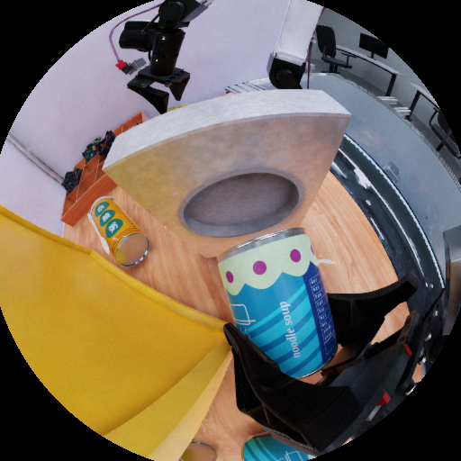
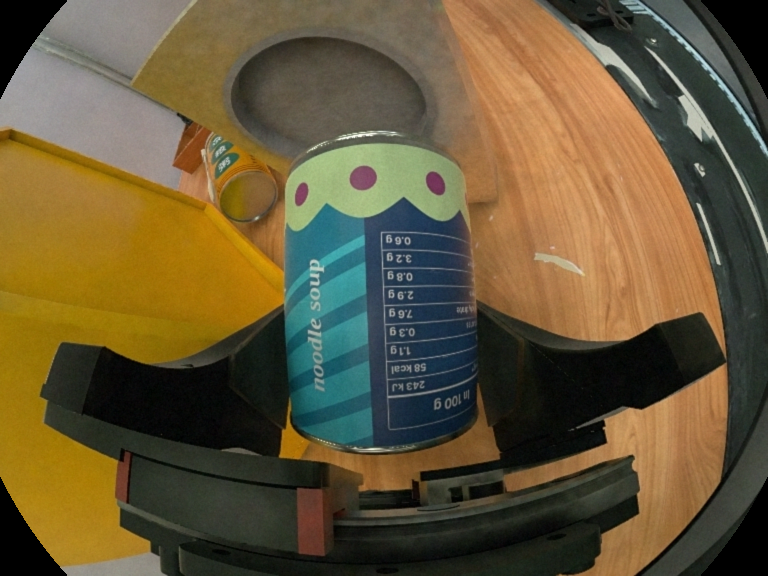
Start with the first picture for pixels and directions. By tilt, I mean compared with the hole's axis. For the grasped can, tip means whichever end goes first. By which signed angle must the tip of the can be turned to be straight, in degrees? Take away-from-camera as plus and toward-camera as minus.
+7°

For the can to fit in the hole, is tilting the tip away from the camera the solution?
Yes

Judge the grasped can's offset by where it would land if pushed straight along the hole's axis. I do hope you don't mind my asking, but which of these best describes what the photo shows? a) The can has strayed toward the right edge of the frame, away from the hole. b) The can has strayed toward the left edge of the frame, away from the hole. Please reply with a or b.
a

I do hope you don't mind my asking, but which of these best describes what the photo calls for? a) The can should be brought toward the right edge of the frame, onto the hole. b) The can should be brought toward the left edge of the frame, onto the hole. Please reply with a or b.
b

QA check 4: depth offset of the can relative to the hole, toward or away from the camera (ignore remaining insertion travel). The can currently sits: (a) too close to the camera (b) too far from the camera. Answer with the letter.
b

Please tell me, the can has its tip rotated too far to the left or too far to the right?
Too far to the left.

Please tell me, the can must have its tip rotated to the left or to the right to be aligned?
To the right.

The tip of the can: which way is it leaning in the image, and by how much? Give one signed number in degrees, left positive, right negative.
4°
